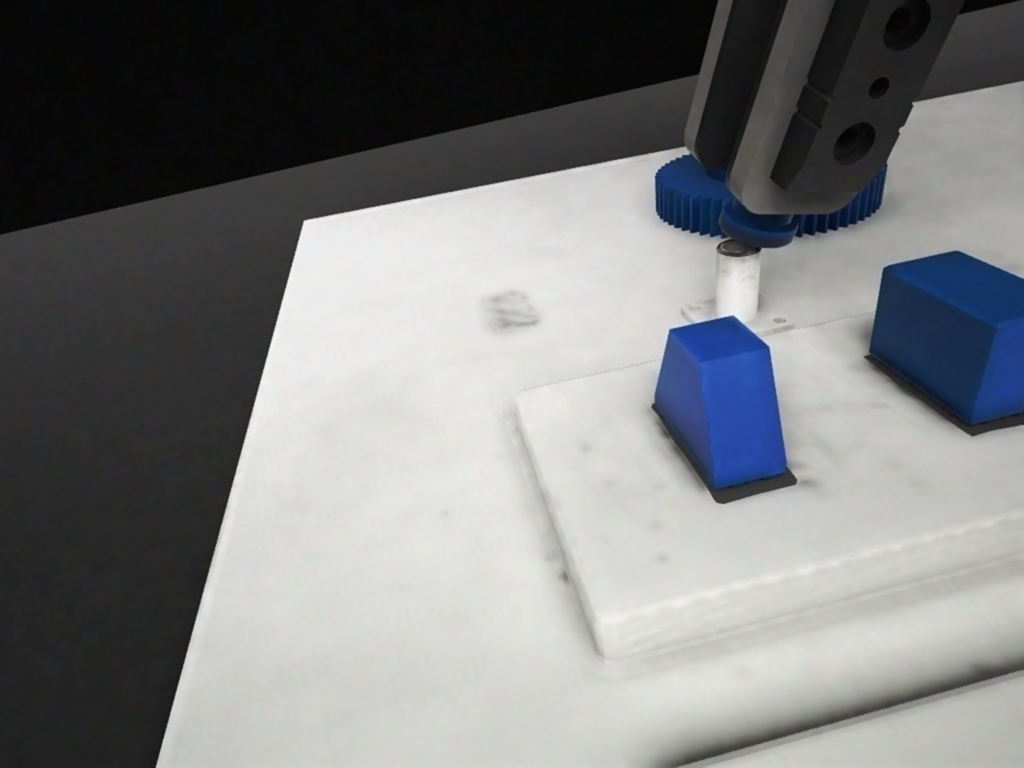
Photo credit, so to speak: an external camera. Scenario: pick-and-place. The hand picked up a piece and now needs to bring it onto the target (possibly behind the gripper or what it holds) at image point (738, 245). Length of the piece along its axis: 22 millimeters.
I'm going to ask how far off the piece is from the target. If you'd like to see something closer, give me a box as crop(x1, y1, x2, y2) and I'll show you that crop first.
crop(660, 150, 800, 290)
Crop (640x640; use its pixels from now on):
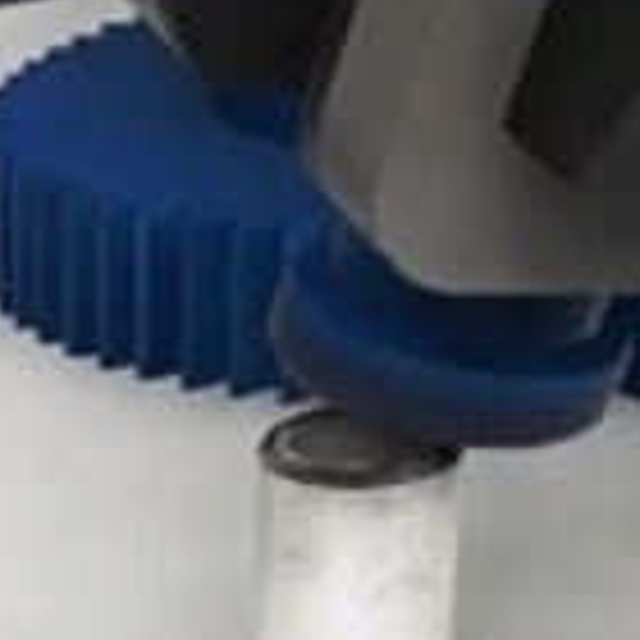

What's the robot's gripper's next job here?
Swing the piece's rear end 15° left and 3° away from the camera, pivoting on its bottom. Shift the piece 3 mm left and 2 mm toward the camera. Then guide it straight on.

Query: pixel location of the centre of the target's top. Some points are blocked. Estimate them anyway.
[360, 438]

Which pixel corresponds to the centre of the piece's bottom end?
[433, 372]

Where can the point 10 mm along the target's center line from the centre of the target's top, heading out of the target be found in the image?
[371, 207]

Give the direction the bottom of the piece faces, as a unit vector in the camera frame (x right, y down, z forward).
[-0.09, 0.77, 0.64]

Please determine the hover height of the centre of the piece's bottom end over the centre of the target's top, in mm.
2 mm

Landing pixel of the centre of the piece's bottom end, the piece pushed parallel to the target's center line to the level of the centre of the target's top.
[430, 419]
